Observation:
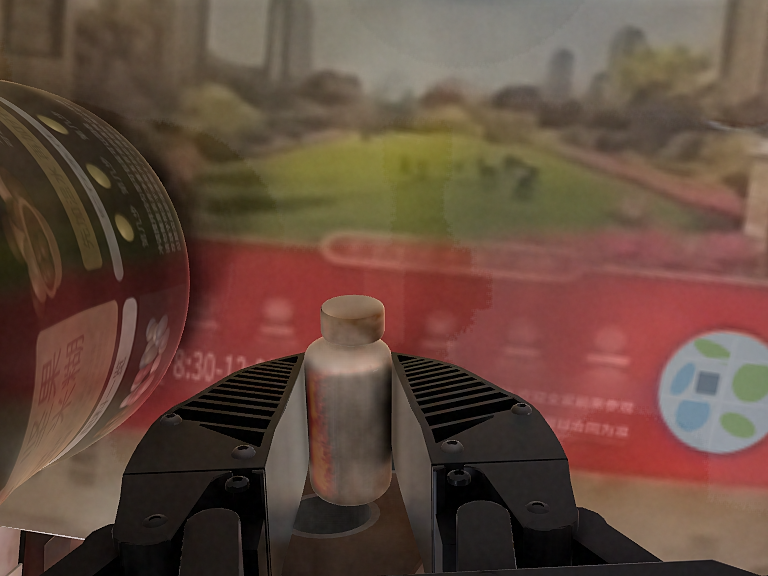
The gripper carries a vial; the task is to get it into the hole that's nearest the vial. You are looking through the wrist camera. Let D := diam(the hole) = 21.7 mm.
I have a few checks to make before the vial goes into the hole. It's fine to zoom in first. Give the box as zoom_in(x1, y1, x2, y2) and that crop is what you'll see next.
zoom_in(170, 206, 540, 576)
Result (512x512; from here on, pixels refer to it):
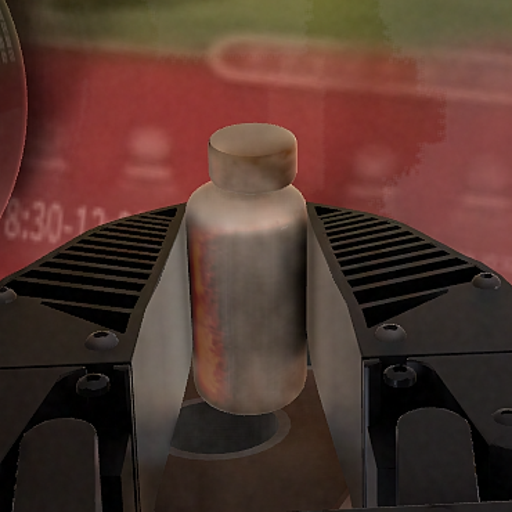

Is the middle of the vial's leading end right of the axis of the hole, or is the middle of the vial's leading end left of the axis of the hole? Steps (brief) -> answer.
Leading end at (250, 383), hole at (218, 425)
Gap along the axis ≈ 5.6 mm
Pushed straight in, it lands at (250, 412)
Its miss has a component of 32.6 px right
Scale that way ≈ 5.52 px/mm
Offset = 32.6 / 5.52 = 5.9 mm
Answer: right

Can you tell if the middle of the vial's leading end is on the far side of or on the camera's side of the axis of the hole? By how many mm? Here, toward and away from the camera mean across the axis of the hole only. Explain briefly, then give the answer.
Leading end at (250, 383), hole at (218, 425)
Gap along the axis ≈ 5.6 mm
Pushed straight in, it lands at (250, 412)
Its miss has a component of 12.0 px away from the camera
Scale that way ≈ 2.39 px/mm
Offset = 12.0 / 2.39 = 5.0 mm
Answer: 5.0 mm to the far side

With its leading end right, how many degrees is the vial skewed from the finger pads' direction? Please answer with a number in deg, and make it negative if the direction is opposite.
0

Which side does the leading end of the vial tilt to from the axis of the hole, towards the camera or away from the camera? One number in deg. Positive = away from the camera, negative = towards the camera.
+14

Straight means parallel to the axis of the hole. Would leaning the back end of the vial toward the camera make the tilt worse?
Yes

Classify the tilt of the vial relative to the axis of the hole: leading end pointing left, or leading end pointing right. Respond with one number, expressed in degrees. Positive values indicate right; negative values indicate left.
0

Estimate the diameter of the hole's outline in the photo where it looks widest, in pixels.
121

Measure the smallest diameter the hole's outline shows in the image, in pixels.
53

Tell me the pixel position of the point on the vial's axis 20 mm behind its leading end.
(248, 289)

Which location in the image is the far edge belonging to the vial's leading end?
(248, 350)

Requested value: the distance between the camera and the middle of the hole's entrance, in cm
18.3 cm

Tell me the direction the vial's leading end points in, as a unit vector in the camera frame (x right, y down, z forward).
[0.00, 0.93, 0.37]

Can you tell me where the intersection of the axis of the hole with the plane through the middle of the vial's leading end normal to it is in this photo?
(217, 395)

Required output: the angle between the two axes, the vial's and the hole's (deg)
14
